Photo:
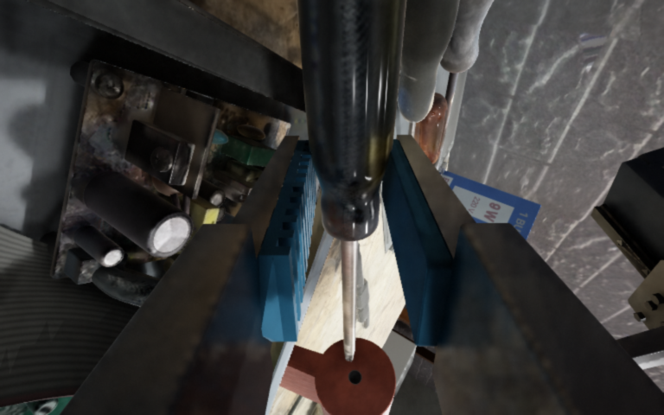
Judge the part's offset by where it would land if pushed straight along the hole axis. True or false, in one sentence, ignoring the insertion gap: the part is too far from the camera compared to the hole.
True, it is too far from the camera.
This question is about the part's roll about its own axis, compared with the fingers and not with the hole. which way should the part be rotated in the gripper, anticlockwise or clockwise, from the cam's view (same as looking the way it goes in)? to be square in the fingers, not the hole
anticlockwise
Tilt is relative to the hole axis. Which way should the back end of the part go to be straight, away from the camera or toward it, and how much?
Toward the camera, 3 degrees.
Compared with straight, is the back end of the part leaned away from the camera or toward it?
Away from the camera
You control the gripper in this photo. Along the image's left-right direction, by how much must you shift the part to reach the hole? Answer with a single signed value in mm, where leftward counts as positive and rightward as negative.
-2.4 mm
